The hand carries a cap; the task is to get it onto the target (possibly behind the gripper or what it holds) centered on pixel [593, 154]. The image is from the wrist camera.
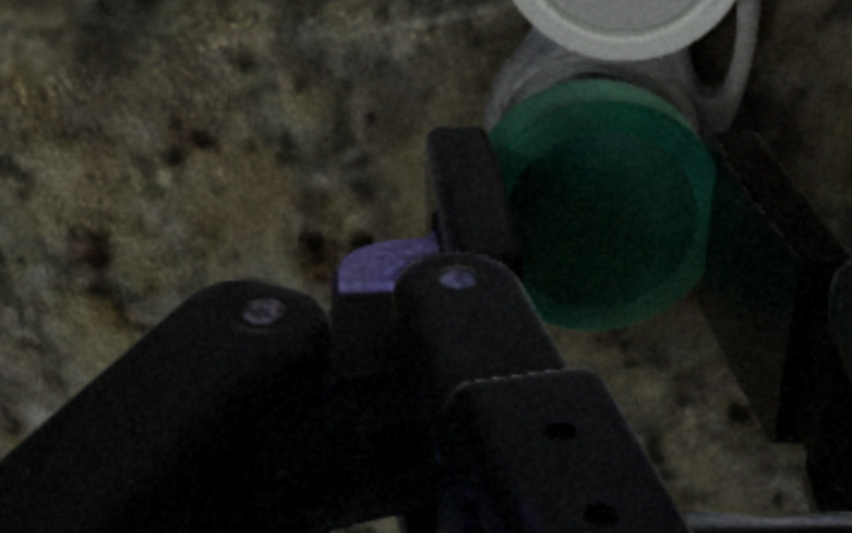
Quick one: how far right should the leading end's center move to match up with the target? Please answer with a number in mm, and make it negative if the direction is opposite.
-0.3
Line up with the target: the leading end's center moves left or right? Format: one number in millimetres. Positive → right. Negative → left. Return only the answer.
-0.3
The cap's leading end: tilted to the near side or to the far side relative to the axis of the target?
far side
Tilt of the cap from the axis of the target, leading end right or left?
left
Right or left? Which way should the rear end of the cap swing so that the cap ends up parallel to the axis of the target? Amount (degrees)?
left, 15°
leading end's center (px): x=586, y=191
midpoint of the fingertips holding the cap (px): x=587, y=193
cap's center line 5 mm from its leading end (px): x=594, y=208
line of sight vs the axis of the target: 30°
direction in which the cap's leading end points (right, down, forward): [-0.01, -0.33, 0.94]
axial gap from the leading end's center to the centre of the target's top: 10.3 mm
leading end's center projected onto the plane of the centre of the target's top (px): x=596, y=152
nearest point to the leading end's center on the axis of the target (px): x=583, y=194
